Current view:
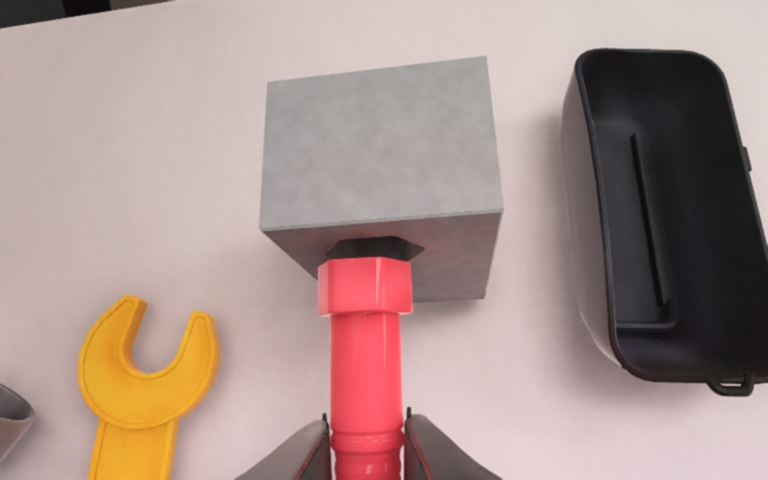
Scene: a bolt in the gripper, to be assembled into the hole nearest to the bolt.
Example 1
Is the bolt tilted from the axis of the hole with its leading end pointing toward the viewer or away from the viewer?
toward

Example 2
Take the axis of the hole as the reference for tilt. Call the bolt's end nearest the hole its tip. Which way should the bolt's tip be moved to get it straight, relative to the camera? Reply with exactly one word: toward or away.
away

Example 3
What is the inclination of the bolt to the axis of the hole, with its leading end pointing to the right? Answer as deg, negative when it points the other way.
0

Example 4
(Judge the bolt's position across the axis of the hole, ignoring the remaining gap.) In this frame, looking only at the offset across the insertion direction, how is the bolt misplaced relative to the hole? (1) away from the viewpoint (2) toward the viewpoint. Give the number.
2

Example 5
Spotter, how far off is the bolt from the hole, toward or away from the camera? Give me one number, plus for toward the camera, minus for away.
+1.6 mm
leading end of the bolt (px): (363, 264)
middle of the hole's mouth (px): (375, 252)
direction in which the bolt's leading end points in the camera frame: [-0.03, -0.98, 0.21]
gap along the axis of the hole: 3.4 mm
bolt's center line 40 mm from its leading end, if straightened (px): (366, 461)
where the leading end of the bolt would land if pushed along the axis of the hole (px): (363, 250)
